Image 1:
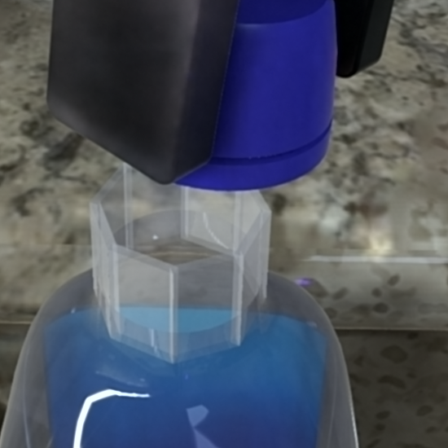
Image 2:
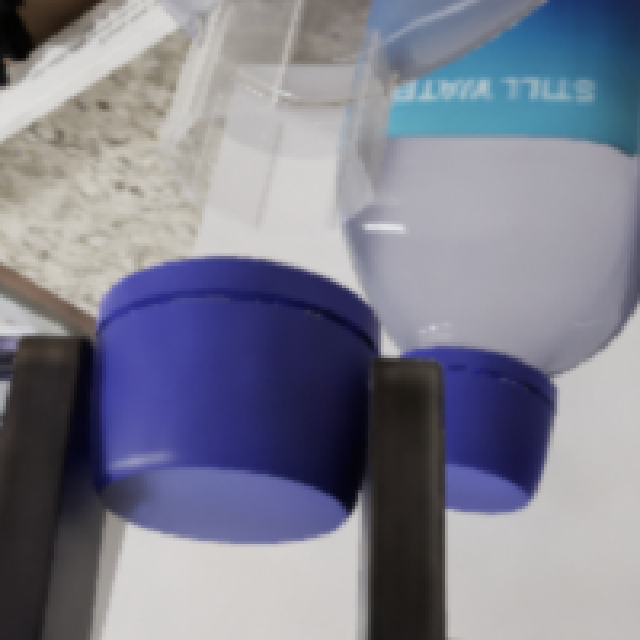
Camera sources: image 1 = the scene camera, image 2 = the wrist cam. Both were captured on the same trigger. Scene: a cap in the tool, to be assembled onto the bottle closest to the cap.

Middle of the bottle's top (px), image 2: (266, 175)
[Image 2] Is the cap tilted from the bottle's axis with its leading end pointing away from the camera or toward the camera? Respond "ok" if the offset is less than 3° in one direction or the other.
ok
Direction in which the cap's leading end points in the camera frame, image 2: [0.07, -0.84, 0.53]
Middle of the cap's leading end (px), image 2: (239, 321)
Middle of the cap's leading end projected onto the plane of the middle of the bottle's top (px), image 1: (208, 222)
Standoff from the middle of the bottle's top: 16.7 mm
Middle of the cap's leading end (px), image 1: (210, 127)
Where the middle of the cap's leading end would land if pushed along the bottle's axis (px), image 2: (269, 199)
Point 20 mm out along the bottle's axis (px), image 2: (229, 326)
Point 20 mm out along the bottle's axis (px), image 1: (181, 92)
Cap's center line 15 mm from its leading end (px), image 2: (228, 448)
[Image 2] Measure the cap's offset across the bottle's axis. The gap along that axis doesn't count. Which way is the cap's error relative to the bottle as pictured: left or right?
Right
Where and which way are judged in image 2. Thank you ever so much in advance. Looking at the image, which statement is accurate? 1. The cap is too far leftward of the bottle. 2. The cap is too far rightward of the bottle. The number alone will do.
2
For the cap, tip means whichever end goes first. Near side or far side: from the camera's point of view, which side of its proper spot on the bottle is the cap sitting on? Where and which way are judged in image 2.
Far side
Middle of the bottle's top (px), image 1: (180, 206)
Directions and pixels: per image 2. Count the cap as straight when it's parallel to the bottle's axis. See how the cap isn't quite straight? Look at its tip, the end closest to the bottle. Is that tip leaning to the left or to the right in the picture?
Left
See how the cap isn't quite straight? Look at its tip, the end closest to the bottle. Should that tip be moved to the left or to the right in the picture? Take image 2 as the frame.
Right
